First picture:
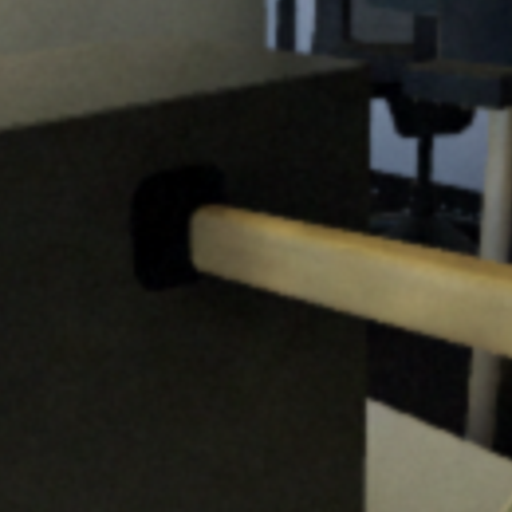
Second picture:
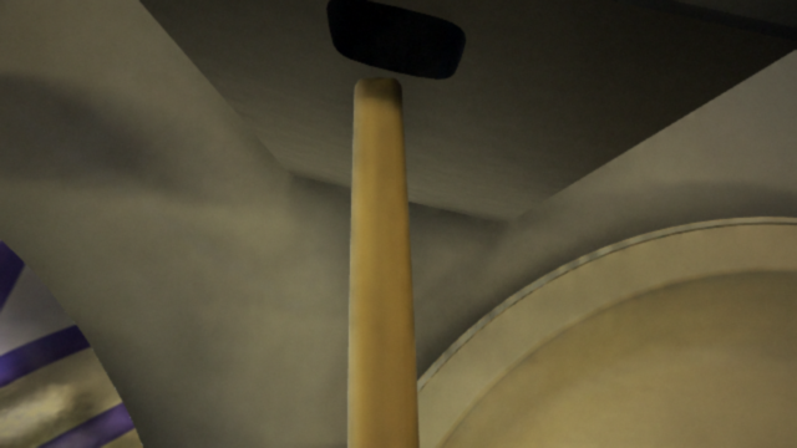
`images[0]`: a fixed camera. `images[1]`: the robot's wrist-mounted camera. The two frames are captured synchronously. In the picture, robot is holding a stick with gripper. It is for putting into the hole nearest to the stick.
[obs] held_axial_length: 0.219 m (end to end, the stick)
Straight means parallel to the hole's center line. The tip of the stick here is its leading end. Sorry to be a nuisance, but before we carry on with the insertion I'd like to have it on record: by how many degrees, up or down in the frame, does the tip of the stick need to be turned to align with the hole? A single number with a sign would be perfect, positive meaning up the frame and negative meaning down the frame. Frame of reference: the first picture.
+7°
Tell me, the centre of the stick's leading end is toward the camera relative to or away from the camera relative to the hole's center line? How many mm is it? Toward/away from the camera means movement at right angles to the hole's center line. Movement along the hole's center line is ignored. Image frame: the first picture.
0 mm
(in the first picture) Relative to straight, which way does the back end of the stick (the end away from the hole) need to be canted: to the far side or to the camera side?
Camera side
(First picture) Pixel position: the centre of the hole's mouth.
(180, 226)
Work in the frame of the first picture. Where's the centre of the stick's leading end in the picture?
(202, 236)
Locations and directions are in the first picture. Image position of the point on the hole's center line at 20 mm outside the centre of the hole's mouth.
(347, 296)
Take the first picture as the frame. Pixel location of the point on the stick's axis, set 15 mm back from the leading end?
(364, 275)
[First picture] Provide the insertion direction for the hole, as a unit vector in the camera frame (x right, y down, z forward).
[-0.52, -0.21, 0.83]
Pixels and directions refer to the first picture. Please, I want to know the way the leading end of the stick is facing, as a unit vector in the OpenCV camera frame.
[-0.71, -0.16, 0.69]
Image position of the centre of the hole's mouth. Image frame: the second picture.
(395, 43)
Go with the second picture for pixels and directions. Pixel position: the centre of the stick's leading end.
(378, 89)
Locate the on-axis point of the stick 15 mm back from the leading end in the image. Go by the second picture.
(381, 302)
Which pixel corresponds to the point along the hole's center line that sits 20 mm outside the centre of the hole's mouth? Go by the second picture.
(328, 316)
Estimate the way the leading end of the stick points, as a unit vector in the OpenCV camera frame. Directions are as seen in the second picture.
[-0.02, -0.99, 0.12]
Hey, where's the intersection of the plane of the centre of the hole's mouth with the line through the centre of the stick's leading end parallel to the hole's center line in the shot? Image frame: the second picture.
(390, 40)
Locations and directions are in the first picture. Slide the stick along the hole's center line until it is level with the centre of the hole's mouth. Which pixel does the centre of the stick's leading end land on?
(177, 225)
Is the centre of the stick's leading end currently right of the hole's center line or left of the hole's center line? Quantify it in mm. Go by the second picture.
0 mm
